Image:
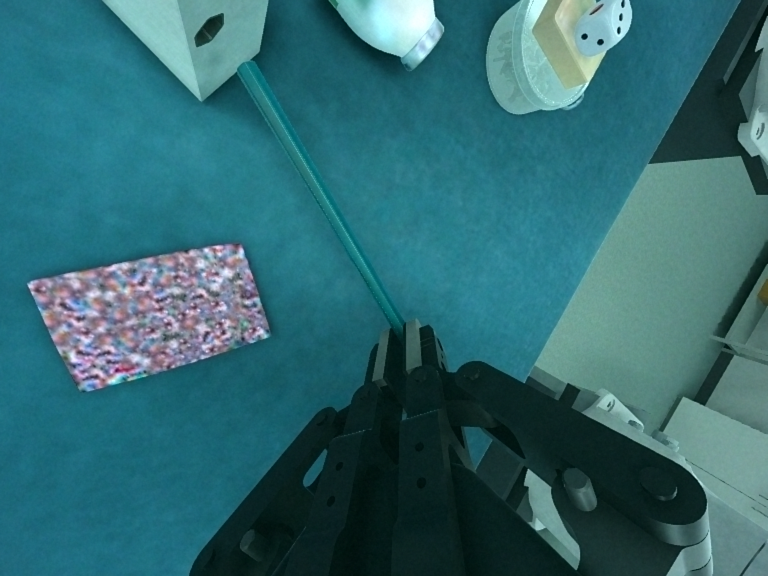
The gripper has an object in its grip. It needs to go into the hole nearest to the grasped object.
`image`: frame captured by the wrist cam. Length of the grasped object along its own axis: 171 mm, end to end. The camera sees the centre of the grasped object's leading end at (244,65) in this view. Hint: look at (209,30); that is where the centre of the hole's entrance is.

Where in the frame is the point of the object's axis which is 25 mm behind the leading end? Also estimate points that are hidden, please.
(288,138)
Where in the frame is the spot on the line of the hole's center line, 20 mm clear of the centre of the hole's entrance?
(263,93)
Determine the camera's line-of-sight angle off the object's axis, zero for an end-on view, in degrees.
70.7
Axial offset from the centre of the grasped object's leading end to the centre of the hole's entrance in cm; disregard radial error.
1.0 cm
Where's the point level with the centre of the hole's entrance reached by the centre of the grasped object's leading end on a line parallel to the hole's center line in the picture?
(219,35)
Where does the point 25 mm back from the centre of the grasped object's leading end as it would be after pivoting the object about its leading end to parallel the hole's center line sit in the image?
(299,131)
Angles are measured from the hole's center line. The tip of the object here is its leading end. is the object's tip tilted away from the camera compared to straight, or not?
yes
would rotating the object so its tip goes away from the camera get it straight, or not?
no
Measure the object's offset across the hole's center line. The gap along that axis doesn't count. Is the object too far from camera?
Yes
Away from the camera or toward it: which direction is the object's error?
Away from the camera.
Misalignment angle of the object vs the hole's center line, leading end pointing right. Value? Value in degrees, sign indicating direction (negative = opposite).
12.1
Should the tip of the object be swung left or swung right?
It should be swung left.
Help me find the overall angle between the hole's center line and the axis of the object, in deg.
14.0
